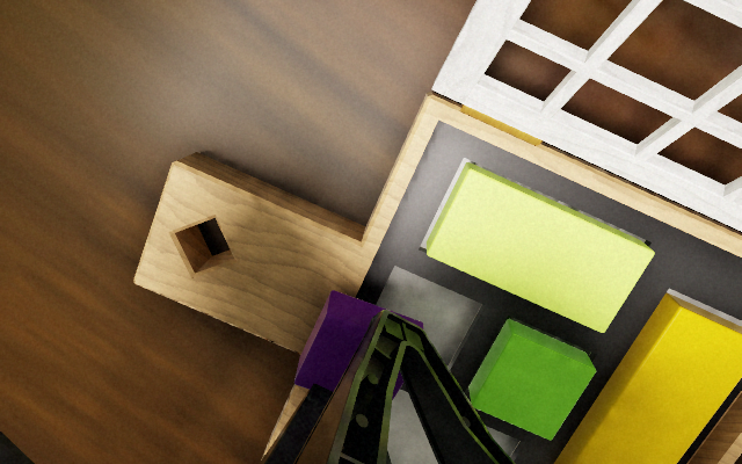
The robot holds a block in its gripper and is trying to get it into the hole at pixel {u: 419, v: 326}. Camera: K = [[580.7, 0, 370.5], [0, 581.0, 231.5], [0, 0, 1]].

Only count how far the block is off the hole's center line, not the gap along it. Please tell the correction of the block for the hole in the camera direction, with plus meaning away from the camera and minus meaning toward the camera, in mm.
+1 mm
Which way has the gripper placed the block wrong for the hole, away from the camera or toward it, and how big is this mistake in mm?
Toward the camera, 1 mm.
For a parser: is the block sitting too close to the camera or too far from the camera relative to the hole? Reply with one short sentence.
It is too close to the camera.
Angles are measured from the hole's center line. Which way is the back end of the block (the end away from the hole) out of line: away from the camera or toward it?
Away from the camera
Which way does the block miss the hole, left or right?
left
